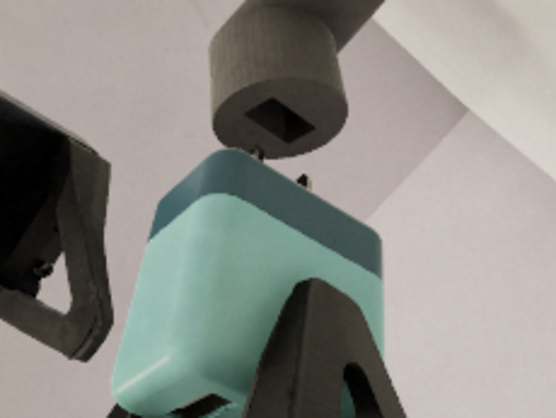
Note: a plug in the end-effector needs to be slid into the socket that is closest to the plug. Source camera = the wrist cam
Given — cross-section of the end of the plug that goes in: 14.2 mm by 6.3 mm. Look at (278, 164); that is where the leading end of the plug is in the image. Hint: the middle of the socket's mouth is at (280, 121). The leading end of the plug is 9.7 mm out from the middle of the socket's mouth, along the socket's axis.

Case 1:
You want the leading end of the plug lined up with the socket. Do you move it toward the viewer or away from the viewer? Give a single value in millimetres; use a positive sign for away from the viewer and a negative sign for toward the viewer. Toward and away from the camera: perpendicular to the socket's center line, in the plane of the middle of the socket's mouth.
-2.2
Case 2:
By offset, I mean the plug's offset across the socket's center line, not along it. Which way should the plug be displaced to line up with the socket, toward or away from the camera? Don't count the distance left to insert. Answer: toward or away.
toward
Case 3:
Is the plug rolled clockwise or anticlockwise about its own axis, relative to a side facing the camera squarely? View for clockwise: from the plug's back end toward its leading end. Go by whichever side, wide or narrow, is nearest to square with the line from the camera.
clockwise
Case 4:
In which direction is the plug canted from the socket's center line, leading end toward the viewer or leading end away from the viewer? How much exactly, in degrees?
13° away
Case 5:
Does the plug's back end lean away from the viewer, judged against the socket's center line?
no
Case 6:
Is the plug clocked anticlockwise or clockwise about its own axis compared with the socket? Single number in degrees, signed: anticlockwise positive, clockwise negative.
+14
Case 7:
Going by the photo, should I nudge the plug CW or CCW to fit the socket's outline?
Nudge it 14° CW.
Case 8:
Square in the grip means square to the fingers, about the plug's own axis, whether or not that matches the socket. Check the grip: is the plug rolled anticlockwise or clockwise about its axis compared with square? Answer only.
anticlockwise
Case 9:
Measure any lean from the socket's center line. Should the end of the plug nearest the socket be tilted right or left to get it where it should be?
left
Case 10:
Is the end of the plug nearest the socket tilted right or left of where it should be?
right
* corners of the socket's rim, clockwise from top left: (242, 113), (272, 96), (317, 128), (287, 144)
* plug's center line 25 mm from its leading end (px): (267, 256)
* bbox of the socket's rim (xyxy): [242, 96, 317, 144]
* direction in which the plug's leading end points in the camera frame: [0.11, -0.55, 0.83]
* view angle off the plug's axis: 45°
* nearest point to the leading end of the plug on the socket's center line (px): (285, 157)
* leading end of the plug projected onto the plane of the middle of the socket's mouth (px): (273, 128)
